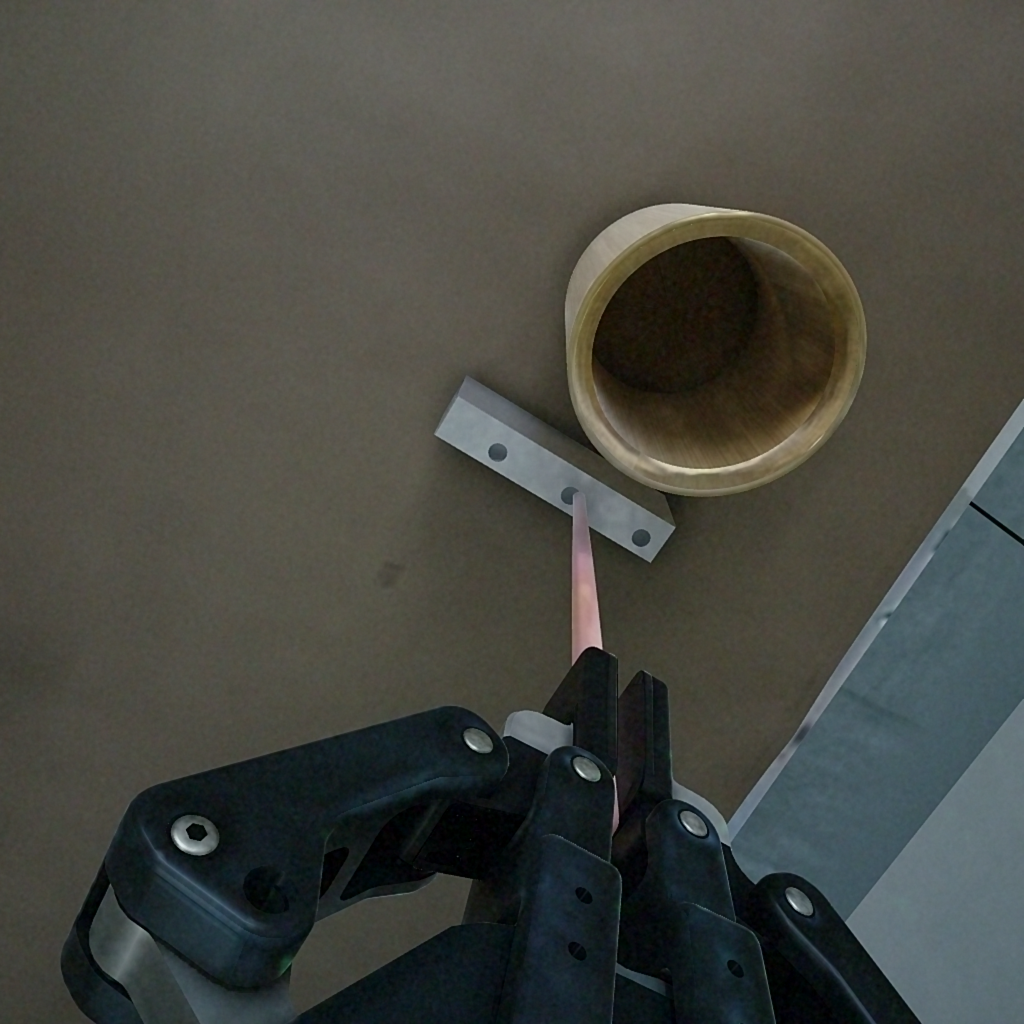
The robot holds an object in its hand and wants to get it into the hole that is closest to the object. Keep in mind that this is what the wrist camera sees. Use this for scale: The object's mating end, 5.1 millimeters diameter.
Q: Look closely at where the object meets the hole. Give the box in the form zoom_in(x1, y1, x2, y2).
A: zoom_in(520, 450, 620, 550)
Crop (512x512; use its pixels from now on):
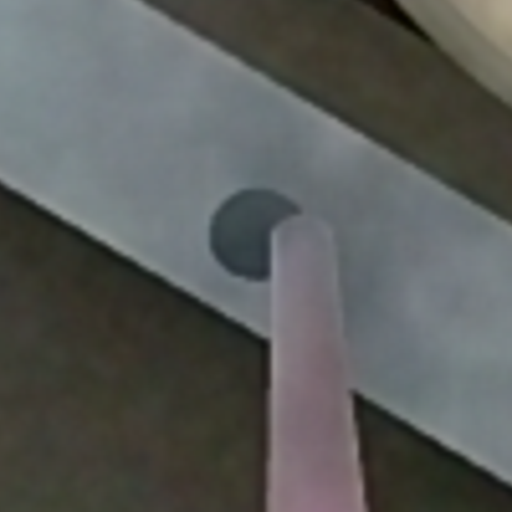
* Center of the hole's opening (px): (257, 234)
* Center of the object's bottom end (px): (302, 238)
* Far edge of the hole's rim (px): (260, 281)
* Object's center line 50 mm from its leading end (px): (312, 422)
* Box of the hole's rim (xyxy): [208, 187, 306, 280]
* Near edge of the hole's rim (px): (254, 187)
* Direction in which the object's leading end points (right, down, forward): [0.05, -0.26, 0.96]
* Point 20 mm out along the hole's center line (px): (262, 319)
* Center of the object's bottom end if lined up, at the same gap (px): (257, 239)
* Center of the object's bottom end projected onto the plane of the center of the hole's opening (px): (301, 233)
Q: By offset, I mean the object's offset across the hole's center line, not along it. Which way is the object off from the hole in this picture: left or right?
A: right
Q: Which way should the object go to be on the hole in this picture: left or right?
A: left
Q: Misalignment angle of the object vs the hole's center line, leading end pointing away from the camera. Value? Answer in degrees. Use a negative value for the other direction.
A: 3.9
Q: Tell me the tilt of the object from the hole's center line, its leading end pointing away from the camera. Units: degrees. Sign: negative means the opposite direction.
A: 3.9
